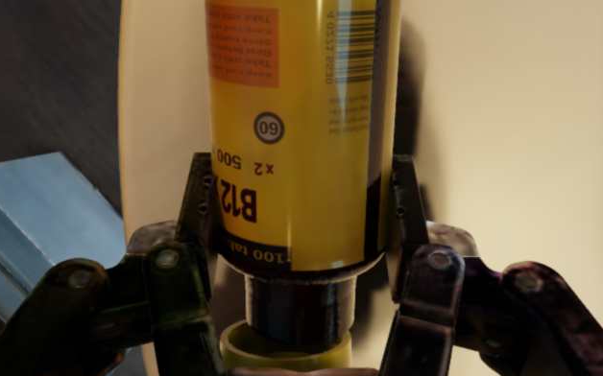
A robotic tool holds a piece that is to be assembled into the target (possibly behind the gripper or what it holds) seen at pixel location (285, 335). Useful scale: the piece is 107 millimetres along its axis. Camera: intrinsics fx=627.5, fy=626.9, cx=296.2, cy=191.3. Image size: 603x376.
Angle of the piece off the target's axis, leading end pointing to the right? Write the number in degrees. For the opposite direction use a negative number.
-1

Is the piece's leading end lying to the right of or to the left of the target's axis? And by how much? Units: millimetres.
4 mm right

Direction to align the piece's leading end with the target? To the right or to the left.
left

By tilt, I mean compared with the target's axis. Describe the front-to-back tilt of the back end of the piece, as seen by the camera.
Leaning toward the camera

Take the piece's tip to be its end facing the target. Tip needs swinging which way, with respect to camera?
Toward the camera.

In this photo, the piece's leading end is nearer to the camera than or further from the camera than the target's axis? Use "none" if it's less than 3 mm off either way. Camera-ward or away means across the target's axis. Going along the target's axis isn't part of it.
none

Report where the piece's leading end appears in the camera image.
[300, 314]

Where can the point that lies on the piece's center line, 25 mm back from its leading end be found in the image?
[300, 240]

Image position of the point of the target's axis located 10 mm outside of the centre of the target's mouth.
[285, 303]

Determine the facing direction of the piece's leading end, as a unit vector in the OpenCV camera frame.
[-0.01, 0.93, 0.36]

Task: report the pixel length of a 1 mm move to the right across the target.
3.3

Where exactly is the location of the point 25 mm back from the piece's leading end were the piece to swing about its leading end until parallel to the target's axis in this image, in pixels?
[299, 233]

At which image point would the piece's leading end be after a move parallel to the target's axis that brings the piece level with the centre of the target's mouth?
[300, 335]

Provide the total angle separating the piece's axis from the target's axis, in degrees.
13
